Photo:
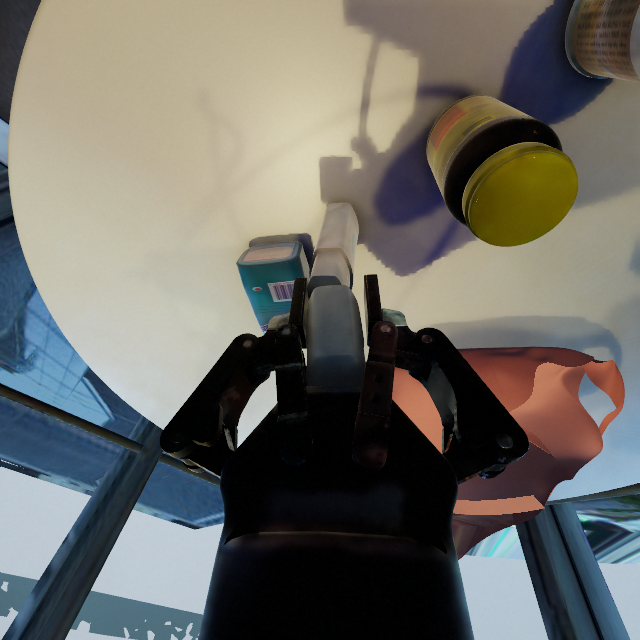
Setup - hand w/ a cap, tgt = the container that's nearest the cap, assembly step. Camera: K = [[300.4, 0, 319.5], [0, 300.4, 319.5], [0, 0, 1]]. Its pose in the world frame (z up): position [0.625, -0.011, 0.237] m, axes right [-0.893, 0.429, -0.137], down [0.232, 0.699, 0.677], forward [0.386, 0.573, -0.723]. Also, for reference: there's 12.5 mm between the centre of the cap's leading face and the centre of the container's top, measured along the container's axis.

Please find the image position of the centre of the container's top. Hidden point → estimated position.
(326, 303)

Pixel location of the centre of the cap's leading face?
(333, 315)

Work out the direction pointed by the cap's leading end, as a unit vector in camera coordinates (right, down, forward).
[-0.01, -0.75, 0.67]

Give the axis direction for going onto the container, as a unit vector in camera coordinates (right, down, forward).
[0.14, -0.68, 0.72]

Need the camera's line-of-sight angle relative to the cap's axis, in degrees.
47

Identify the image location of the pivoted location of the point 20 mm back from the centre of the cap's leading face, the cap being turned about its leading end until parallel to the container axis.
(329, 341)

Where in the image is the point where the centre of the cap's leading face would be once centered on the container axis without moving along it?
(324, 317)

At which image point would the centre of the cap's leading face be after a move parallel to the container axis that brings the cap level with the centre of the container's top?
(335, 301)

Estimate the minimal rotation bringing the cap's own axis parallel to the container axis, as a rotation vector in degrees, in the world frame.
[8, 5, 0]

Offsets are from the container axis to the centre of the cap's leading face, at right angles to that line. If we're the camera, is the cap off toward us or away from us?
toward us

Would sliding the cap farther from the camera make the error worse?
No

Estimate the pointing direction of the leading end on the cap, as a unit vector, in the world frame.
[0.09, -0.14, -0.99]

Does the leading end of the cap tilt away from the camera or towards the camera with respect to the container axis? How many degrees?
4° towards

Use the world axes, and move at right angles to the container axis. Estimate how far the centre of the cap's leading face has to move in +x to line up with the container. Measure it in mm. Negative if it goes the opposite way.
5.8

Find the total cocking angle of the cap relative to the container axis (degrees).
10
